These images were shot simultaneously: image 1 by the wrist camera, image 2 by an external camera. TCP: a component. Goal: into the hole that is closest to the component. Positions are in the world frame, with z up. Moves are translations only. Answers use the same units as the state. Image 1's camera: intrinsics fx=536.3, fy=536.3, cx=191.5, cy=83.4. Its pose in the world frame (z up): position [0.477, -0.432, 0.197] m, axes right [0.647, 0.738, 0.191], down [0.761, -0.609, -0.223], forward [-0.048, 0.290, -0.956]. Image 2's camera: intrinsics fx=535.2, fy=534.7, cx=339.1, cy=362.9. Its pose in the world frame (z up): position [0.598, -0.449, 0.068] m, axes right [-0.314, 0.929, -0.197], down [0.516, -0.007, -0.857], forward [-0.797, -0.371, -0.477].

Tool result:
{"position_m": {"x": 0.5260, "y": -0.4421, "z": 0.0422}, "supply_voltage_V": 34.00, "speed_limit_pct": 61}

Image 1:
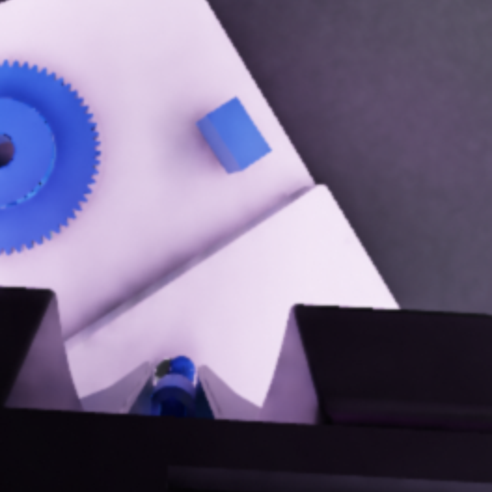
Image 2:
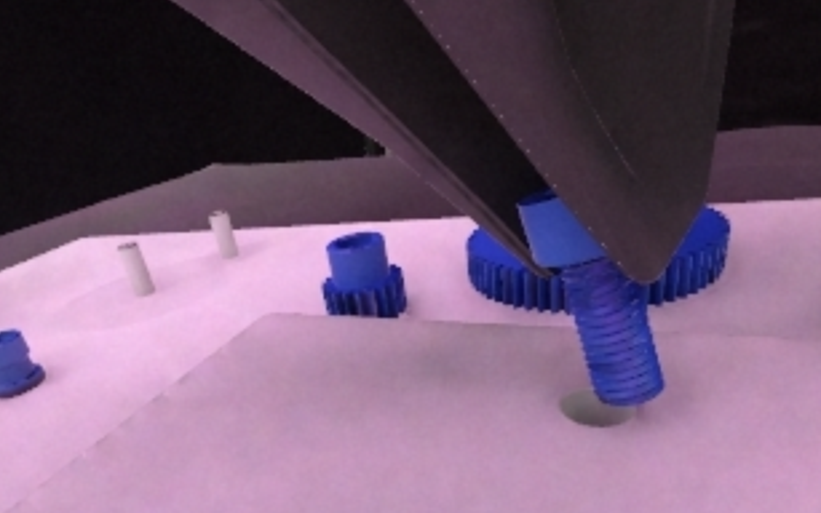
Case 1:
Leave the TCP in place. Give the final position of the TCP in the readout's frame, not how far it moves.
{"x": 0.5260, "y": -0.4421, "z": 0.0422}
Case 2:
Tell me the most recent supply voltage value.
34.00 V
